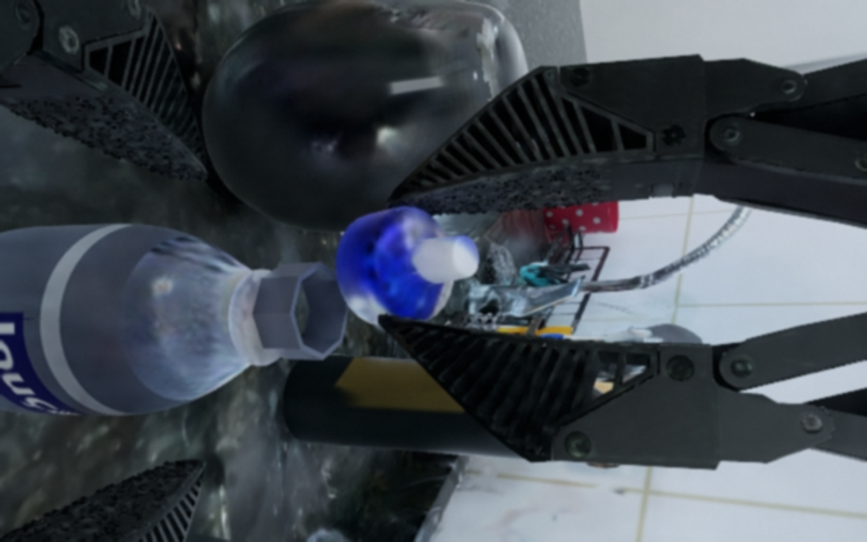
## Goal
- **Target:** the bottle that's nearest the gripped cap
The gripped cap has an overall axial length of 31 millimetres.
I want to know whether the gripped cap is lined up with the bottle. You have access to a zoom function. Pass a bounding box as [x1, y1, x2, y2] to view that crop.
[240, 170, 530, 460]
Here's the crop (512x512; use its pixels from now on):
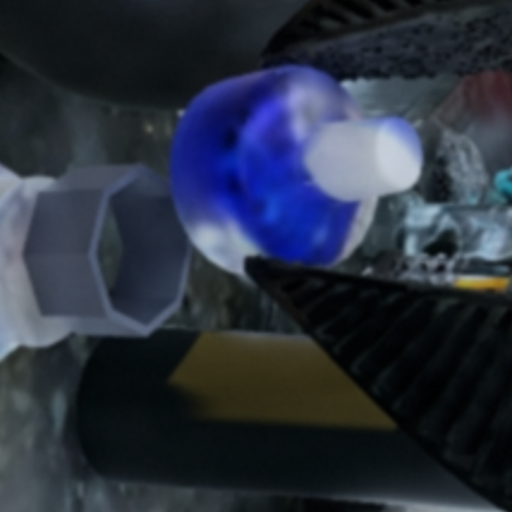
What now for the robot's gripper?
Tilt the gripped cap's rear end 4° toward the bottom of the picture and 15° away from the viewer, pivoting on its leading end. Shift the gripped cap 10 mm toward the bottom of the picture and 15 mm toward the viewer. Then push it straight on.
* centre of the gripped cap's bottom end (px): (244, 177)
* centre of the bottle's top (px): (144, 250)
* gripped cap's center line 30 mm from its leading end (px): (396, 153)
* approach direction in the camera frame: [-0.89, 0.04, 0.45]
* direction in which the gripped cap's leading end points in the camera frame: [-0.74, 0.10, 0.66]
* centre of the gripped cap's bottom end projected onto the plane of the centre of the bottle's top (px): (200, 179)
